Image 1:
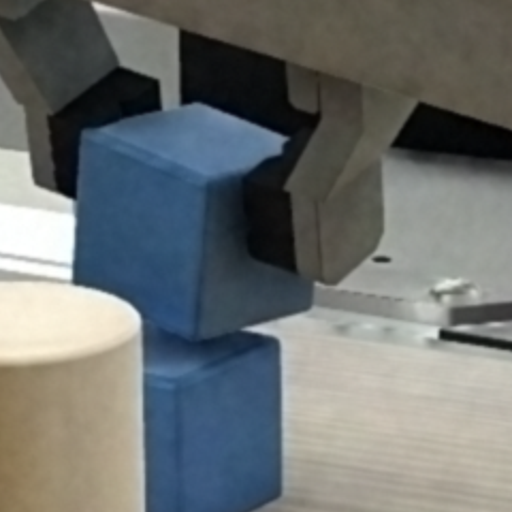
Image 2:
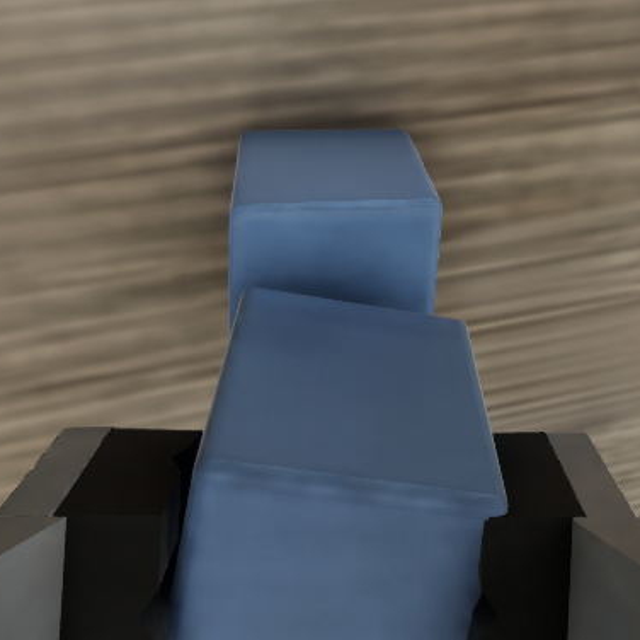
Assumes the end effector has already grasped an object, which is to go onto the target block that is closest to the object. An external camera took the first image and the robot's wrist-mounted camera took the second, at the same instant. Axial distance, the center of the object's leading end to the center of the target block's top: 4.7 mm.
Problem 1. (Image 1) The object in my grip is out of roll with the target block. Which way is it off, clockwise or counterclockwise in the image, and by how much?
Clockwise, by 9°.
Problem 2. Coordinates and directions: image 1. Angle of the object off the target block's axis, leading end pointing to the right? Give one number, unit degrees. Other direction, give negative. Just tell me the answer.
-6
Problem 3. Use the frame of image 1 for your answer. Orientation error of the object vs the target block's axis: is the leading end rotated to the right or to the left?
left
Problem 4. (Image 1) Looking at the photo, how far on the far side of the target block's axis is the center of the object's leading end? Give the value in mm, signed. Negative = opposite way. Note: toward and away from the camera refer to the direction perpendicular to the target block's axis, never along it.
8
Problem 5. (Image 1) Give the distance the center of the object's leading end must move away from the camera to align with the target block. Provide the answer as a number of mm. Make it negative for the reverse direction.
-8
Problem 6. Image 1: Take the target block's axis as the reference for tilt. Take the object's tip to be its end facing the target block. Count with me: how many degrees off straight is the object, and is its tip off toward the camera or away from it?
3 degrees, away from the camera.
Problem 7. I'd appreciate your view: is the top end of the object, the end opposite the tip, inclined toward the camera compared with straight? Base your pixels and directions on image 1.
Yes
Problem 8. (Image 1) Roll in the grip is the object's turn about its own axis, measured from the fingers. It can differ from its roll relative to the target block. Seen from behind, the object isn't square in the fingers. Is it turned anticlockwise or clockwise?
clockwise
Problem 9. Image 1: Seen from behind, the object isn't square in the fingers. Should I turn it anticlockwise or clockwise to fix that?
anticlockwise
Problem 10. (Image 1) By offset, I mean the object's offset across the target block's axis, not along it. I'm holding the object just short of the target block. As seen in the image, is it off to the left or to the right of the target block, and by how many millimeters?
To the right, 5 mm
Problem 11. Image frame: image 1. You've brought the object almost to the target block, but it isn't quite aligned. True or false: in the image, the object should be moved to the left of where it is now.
True
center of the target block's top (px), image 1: x=158, y=342
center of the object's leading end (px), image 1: x=191, y=300
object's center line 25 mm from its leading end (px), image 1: x=206, y=154
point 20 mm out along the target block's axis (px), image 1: x=156, y=223
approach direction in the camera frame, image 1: [0.02, 0.95, 0.32]
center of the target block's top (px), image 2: x=335, y=304
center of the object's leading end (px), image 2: x=337, y=387
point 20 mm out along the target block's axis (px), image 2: x=349, y=419
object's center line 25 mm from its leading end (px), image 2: x=324, y=580
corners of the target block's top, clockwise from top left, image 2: x=226, y=210, x=445, y=202, x=430, y=387, x=228, y=404
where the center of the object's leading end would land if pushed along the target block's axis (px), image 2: x=334, y=362
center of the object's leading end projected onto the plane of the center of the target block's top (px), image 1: x=191, y=328
